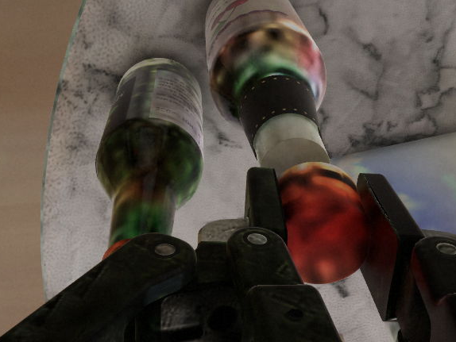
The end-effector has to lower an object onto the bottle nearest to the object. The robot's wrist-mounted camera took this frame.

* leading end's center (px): x=312, y=202
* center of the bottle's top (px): x=295, y=169
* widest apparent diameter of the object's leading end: 93 px
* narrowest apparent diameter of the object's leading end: 78 px
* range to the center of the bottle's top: 18.9 cm
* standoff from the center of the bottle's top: 20 mm
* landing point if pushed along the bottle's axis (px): x=300, y=167
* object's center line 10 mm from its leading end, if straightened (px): x=318, y=222
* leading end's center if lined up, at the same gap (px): x=306, y=204
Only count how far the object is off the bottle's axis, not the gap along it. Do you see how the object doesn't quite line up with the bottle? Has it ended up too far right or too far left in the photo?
It's ended up too far right.
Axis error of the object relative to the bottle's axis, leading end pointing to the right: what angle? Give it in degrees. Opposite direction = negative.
+2
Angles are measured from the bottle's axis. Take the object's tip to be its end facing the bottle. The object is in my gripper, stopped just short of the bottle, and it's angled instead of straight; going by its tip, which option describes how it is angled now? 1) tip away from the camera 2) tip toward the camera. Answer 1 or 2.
1
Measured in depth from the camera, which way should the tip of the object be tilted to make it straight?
Toward the camera
